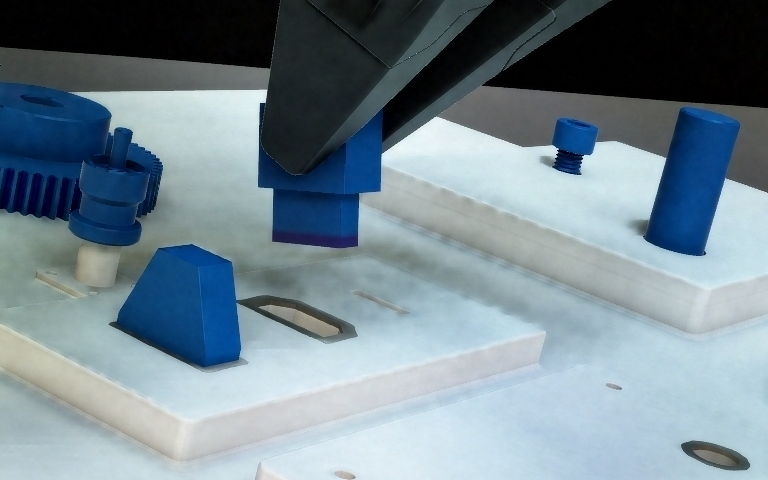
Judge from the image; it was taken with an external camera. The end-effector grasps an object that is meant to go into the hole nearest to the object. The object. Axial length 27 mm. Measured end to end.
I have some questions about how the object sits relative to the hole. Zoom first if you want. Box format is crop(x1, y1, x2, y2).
crop(180, 110, 420, 350)
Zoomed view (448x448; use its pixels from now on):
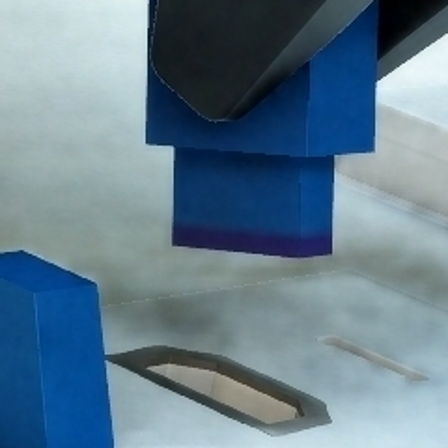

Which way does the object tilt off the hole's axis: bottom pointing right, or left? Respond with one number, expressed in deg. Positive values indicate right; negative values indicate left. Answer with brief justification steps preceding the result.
Bottom at (257, 249)
10 mm back along its center line: (259, 153)
If it were straight, that would be at (278, 157)
The difference has a component of 19.2 px left
At about 9.7 px/mm, that's 19.2 / 9.7 = 2.0 mm
Its tail end leans asin(2.0 / 10) = 12° that way, so its bottom points right
Final answer: +12

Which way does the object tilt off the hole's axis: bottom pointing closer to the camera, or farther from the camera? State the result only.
closer

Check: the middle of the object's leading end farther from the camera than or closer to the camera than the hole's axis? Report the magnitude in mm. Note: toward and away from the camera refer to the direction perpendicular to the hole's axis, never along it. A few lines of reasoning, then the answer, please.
Bottom at (257, 249), hole at (228, 387)
Gap along the axis ≈ 15.3 mm
Pushed straight in, it lands at (226, 386)
Its miss has a component of 0.1 px farther from the camera
Scale that way ≈ 2.87 px/mm
Offset = 0.1 / 2.87 = 0.0 mm
Final answer: 0.0 mm
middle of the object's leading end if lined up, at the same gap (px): (260, 249)
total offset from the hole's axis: 0.3 mm
